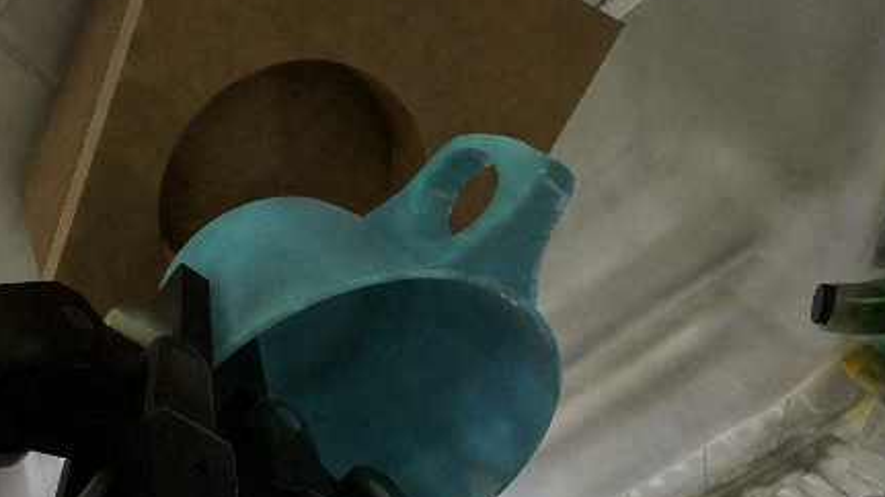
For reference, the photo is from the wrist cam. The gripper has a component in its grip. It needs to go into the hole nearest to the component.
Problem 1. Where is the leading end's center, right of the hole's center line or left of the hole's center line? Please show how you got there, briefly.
Leading end at (268, 297), hole at (296, 206)
Gap along the axis ≈ 9.2 mm
Pushed straight in, it lands at (261, 283)
Its miss has a component of 32.9 px left
Scale that way ≈ 3.28 px/mm
Offset = 32.9 / 3.28 = 10.0 mm
=> left
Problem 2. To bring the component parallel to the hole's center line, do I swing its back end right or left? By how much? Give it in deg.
left, 3 degrees
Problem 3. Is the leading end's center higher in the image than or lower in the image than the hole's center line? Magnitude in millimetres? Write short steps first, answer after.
Leading end at (268, 297), hole at (296, 206)
Gap along the axis ≈ 9.2 mm
Pushed straight in, it lands at (261, 283)
Its miss has a component of 74.4 px down in the image
Scale that way ≈ 3.13 px/mm
Offset = 74.4 / 3.13 = 23.8 mm
=> lower, 23.8 mm
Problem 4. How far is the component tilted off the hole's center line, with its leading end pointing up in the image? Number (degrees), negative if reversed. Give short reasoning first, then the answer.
Leading end at (268, 297)
50 mm back along its center line: (332, 418)
If it were straight, that would be at (323, 395)
The difference has a component of 25.9 px down in the image
At about 3.51 px/mm, that's 25.9 / 3.51 = 7.4 mm
Its back end leans asin(7.4 / 50) = 9° that way, so its leading end points up in the image
=> +9
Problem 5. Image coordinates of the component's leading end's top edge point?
(278, 194)
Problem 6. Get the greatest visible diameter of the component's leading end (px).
231 px
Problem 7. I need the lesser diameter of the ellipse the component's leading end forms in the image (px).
175 px
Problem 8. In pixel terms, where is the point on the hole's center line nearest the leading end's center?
(306, 217)
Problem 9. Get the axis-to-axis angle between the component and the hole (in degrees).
9 degrees
